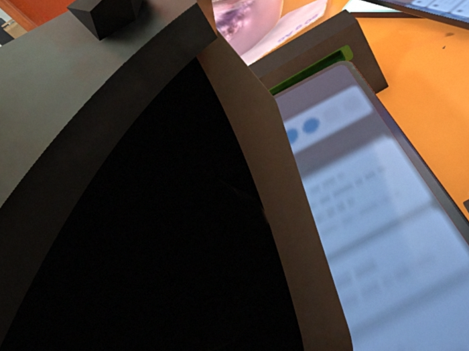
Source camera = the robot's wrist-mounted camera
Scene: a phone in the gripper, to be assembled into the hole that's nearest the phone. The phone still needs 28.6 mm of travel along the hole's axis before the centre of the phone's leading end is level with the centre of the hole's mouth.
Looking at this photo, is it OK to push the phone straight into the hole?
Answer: Not yet. Turn the phone 2° counterclockwise, as seen from its back end. Shift the phone 3 mm right and 16 mm away from the camera. Then push it straight in.
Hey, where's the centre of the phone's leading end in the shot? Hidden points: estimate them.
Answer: [298, 88]
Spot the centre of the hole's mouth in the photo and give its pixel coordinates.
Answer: [300, 80]
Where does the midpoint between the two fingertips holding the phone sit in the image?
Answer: [373, 325]
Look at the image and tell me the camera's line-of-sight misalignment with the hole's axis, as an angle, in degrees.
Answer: 36°
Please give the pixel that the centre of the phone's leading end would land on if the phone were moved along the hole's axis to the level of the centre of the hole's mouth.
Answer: [289, 63]
